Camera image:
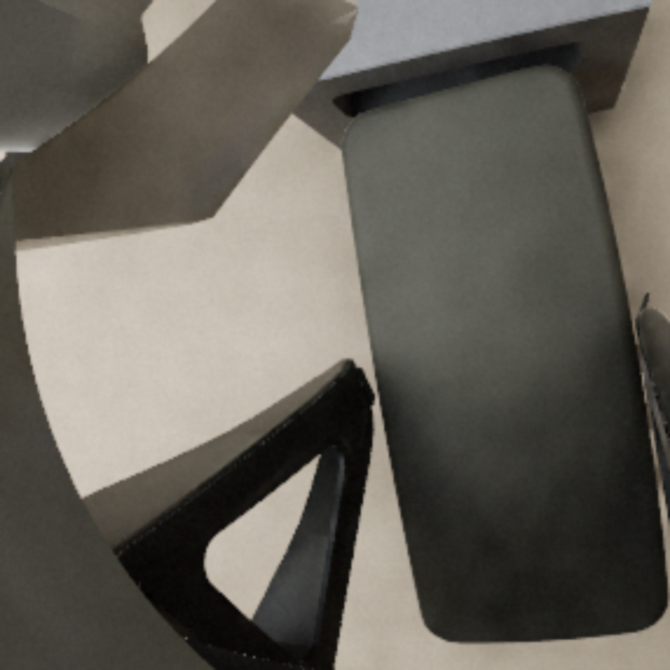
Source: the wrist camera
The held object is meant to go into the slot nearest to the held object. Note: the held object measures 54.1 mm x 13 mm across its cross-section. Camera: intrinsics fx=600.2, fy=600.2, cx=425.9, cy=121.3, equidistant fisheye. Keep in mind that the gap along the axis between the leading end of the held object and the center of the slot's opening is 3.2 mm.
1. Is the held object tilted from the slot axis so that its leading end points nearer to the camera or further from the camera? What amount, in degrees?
Nearer, 1°
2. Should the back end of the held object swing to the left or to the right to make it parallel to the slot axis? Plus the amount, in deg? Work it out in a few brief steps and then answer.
Leading end at [455, 93]
50 mm back along its center line: [496, 321]
If it were straight, that would be at [498, 321]
The difference has a component of 1.5 px to the left
At about 4.89 px/mm, that's 1.5 / 4.89 = 0.3 mm
Its back end leans asin(0.3 / 50) = 0° that way
Answer: 0°
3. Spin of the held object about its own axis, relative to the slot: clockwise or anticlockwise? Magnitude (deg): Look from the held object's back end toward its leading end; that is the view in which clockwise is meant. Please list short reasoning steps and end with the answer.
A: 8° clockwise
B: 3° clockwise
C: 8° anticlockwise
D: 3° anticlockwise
Across its leading end, its midline runs from [358, 119] to [559, 65]
Matched to the slot, that would run from [352, 115] to [559, 70]
So it's rolled about 8° anticlockwise
Answer: C
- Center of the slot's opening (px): [460, 81]
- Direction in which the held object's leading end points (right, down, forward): [-0.16, -0.94, 0.29]
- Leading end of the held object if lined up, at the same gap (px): [463, 94]
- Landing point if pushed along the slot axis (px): [452, 80]
